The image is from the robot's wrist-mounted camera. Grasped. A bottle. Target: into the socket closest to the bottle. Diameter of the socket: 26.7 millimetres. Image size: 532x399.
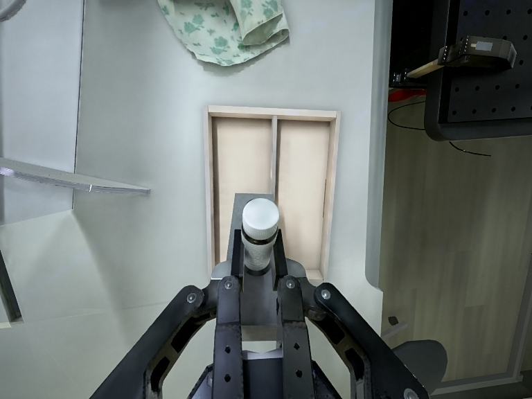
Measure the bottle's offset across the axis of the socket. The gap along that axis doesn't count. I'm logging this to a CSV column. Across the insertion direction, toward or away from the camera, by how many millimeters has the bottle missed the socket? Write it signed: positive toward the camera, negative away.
-2
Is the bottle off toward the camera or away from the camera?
away from the camera
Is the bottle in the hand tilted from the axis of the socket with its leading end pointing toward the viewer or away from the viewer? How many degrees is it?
13.0 degrees away
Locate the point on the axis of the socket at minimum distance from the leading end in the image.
[257, 259]
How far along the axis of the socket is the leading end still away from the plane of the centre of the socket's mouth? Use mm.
4 mm
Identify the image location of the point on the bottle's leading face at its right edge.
[269, 258]
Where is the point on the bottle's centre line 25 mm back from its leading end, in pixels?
[257, 247]
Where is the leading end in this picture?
[256, 257]
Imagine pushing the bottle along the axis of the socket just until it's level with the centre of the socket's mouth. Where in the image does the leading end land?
[256, 259]
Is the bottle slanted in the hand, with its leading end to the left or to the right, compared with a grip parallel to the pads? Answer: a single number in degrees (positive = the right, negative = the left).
0.3
